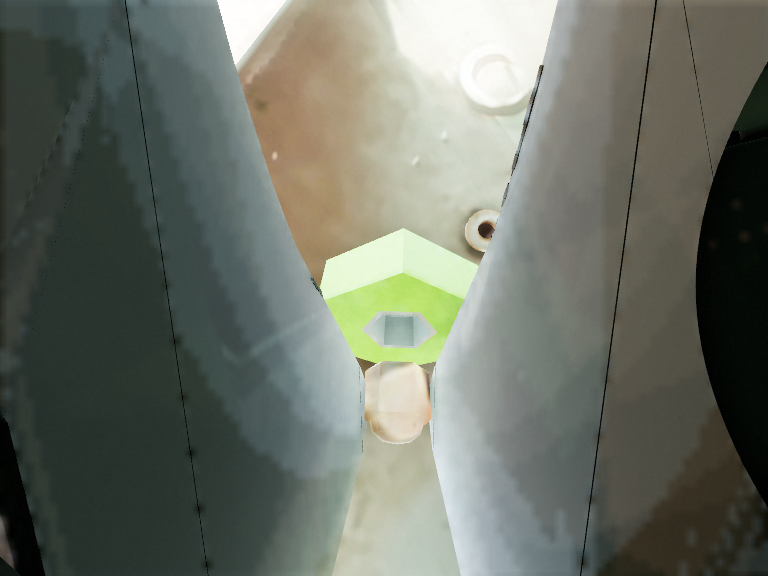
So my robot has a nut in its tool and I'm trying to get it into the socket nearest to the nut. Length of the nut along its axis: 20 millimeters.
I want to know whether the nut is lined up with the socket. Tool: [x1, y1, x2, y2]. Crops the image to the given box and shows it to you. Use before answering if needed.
[290, 260, 510, 480]
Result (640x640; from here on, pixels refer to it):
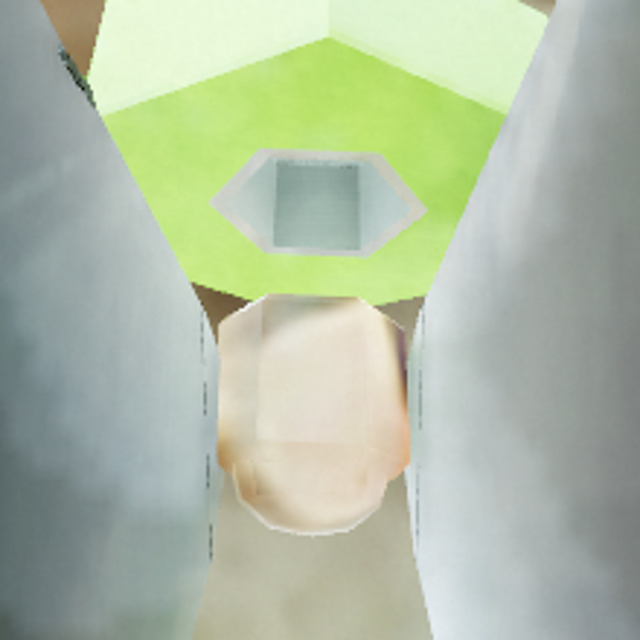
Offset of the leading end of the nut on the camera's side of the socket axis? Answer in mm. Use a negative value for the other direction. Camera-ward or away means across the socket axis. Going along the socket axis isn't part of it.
0
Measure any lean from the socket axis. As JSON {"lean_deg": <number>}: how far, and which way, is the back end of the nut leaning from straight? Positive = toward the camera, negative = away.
{"lean_deg": -8}
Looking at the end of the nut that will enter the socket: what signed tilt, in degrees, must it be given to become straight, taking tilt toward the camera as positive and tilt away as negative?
-8°
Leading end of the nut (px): (312, 317)
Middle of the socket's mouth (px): (317, 207)
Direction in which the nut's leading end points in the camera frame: [0.04, -0.85, 0.53]
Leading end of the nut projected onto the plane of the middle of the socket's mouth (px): (315, 206)
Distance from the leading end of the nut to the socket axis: 0 mm
